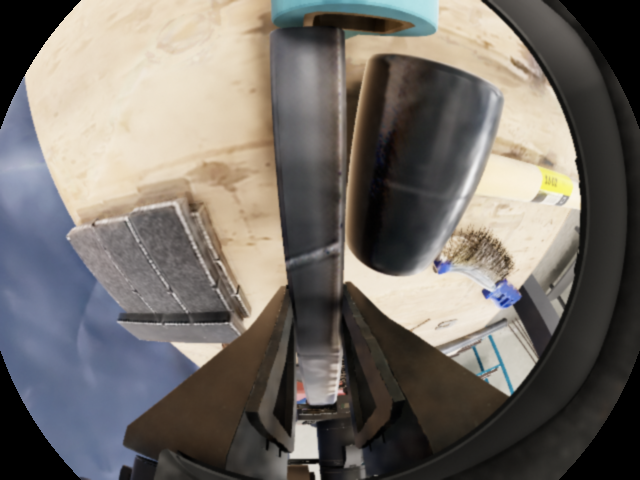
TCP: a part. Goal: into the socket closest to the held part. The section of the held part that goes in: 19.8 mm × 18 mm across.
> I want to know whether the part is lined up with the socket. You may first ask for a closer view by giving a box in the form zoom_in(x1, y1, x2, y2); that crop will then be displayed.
zoom_in(190, 0, 500, 310)
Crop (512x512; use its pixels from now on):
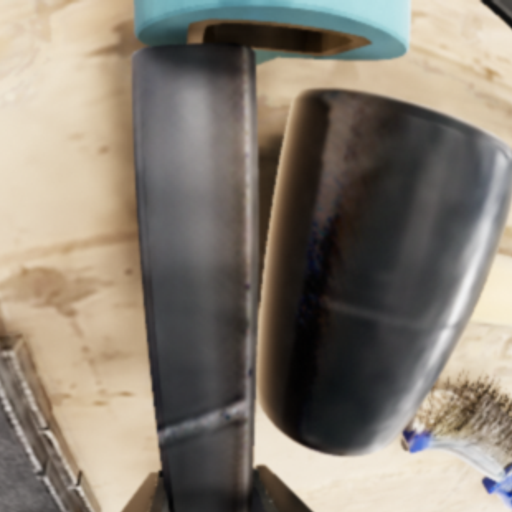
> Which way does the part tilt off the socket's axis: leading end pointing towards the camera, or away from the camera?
Away
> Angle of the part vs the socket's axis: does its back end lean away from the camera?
No
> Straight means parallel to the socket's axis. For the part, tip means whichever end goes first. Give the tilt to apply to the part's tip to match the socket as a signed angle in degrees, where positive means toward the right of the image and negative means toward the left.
+1.7°
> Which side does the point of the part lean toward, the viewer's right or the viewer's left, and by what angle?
The viewer's left, 1.7°
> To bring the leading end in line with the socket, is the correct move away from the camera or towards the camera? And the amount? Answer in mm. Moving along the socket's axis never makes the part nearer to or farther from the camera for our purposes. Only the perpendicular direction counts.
Towards, 1.6 mm
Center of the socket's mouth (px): (272, 38)
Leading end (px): (193, 58)
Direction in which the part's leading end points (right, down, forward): [-0.02, -0.86, -0.50]
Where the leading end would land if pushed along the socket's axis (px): (193, 39)
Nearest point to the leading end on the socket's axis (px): (271, 58)
